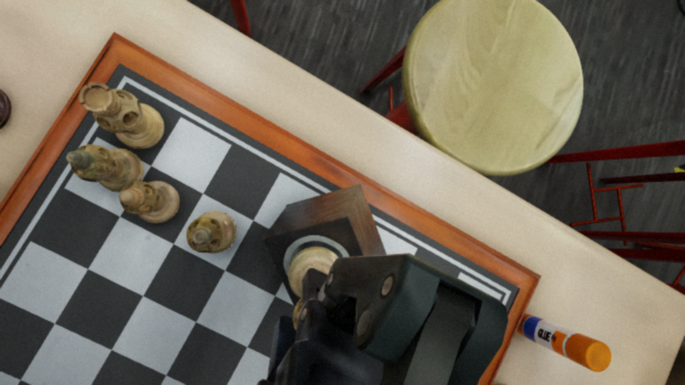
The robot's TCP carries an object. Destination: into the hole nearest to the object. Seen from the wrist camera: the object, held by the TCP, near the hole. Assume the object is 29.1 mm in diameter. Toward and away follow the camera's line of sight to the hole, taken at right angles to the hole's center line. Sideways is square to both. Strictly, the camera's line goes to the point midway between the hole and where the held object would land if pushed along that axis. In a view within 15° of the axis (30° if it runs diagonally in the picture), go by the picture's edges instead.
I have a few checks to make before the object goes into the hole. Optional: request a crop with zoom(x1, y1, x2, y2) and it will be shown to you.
zoom(240, 210, 360, 330)
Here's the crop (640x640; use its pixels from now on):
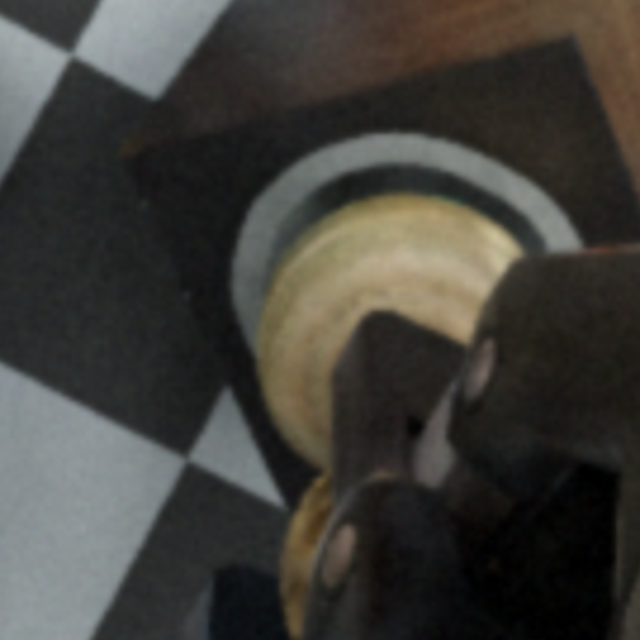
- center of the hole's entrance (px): (414, 303)
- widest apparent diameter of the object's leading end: 281 px
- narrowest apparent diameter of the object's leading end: 255 px
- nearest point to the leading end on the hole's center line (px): (402, 331)
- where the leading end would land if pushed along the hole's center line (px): (415, 290)
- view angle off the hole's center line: 35°
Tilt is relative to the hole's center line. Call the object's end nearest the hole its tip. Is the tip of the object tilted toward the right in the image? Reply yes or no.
no
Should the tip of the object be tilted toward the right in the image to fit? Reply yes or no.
yes
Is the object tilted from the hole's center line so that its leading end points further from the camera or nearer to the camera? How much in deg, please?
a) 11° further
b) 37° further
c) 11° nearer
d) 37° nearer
a
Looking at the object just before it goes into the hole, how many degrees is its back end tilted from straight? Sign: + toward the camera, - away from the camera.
+11°
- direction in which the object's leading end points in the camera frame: [-0.08, -0.28, 0.96]
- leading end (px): (403, 318)
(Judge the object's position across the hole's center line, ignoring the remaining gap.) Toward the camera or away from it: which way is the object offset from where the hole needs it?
Toward
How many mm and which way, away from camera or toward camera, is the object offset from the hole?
1.5 mm toward the camera.
